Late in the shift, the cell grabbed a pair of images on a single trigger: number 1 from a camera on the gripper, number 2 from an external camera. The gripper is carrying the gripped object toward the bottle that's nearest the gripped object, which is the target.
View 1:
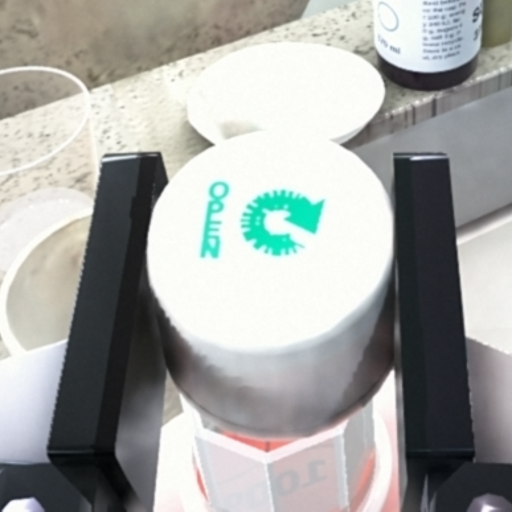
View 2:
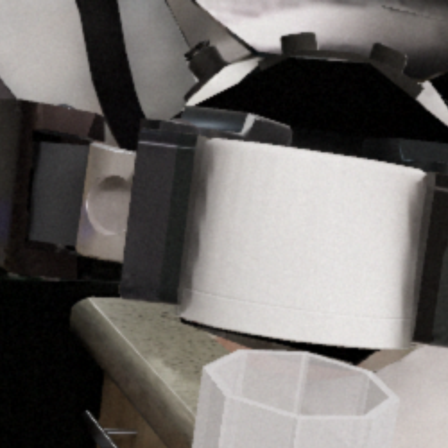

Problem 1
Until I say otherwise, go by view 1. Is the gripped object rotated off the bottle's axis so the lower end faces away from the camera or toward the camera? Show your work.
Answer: If it were straight, the gripped object would be seen about 38° from end-on
It's seen about 25° from end-on
Its upper end leans 38 - 25 = 13° toward the camera, so its lower end points away from the camera
Answer: Away
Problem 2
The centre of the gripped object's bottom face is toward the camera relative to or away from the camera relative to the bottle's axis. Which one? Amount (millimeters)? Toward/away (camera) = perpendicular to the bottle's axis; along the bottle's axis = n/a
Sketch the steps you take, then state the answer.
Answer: View 1: lower end at (282, 318), bottle at (272, 369)
View 2: lower end at (296, 329), bottle at (301, 382)
Let g be the gap along the axis, d the offset away from view 1's camera, and s the offset to the right in view 1
s ≈ 2.2 mm
In view 1 it looks 6.2 mm out along the axis: 0.57 g + 0.82 d - 0.01 s = 6.2
In view 2 it looks 7.1 mm out along the axis: 0.94 g - 0.34 d - 0.06 s = 7.1
Solving: g = 8.3 mm, d = 1.8 mm
Answer: 1.8 mm away
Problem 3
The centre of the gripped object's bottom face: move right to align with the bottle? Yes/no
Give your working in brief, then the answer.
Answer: Lower end at (282, 318), bottle at (272, 369)
Gap along the axis ≈ 8.3 mm
Pushed straight on, it lands at (286, 355)
Its miss has a component of 15.7 px right
Scale that way ≈ 7.18 px/mm
Offset = 15.7 / 7.18 = 2.2 mm
Answer: No
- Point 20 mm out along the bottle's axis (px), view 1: (259, 273)
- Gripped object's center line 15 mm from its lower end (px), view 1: (275, 264)
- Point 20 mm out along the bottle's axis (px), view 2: (324, 244)
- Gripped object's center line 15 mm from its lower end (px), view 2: (310, 217)
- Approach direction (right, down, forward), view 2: [-0.19, 0.91, 0.35]
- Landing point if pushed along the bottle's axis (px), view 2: (287, 385)
